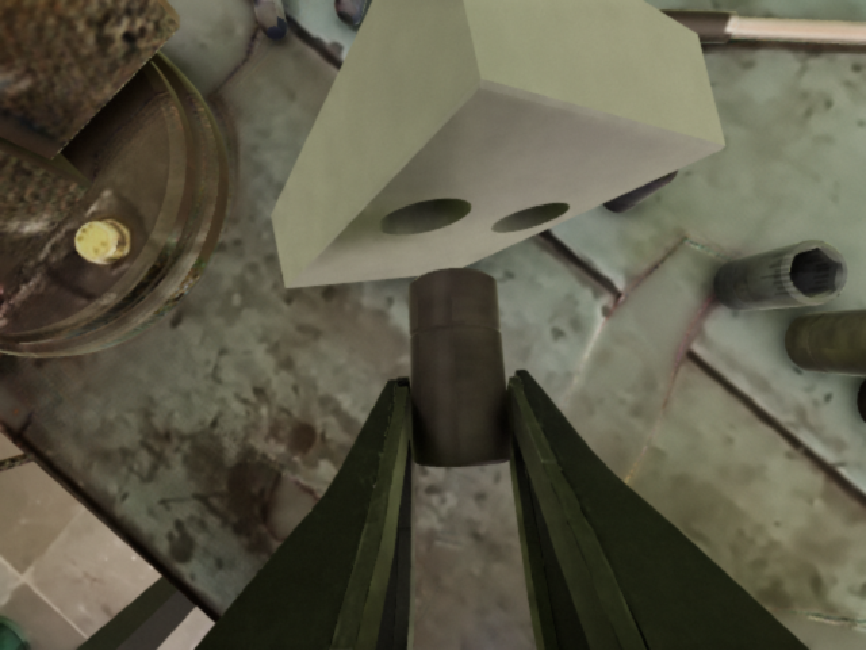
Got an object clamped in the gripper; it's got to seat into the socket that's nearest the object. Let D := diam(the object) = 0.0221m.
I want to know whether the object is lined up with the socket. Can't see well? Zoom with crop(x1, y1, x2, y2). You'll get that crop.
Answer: crop(310, 160, 680, 530)
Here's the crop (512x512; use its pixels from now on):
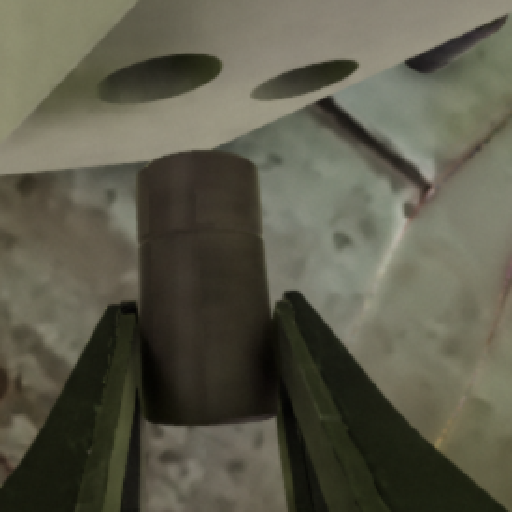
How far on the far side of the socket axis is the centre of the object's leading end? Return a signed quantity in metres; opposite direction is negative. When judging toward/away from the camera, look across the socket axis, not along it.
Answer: 0.000
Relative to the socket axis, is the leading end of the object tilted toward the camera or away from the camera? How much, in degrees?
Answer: away, 12.6°
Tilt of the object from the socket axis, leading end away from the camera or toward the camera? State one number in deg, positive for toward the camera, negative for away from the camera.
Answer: -12.6
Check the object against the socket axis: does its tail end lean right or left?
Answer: left
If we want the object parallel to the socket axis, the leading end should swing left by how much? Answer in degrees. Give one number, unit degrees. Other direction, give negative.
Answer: 8.5
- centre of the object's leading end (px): (196, 171)
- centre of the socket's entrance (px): (158, 81)
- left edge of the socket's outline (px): (95, 96)
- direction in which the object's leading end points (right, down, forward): [-0.04, -0.97, 0.25]
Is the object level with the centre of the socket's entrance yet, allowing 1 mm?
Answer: no
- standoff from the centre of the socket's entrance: 0.018 m
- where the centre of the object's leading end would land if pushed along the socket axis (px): (176, 77)
